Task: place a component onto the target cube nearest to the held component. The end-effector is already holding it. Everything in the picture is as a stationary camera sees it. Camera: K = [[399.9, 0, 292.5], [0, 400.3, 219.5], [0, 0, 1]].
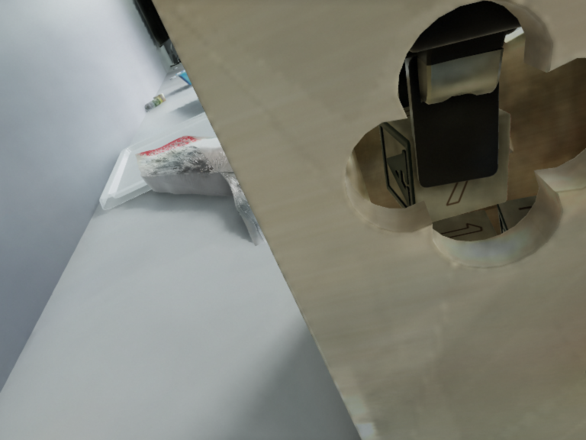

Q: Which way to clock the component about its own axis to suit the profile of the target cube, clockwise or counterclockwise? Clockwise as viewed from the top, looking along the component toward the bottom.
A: clockwise

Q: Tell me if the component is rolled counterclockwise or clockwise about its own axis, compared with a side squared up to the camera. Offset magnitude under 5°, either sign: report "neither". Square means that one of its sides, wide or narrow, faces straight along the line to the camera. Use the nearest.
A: counterclockwise

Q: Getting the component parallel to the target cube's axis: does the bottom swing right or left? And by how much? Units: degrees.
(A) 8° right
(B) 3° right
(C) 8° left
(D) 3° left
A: A

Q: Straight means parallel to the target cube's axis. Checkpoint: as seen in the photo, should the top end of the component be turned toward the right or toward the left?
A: left

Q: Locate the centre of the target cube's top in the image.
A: (452, 237)

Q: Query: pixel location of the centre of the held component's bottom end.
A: (441, 195)

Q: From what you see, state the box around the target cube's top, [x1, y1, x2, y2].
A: [407, 207, 508, 271]

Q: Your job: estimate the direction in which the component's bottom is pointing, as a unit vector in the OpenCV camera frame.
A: [0.23, 0.83, 0.51]

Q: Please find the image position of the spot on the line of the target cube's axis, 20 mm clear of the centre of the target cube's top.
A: (442, 192)

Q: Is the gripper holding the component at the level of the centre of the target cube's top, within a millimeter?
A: no

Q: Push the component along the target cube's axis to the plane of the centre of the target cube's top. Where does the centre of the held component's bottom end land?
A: (451, 237)

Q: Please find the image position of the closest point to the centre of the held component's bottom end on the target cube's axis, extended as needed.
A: (442, 195)
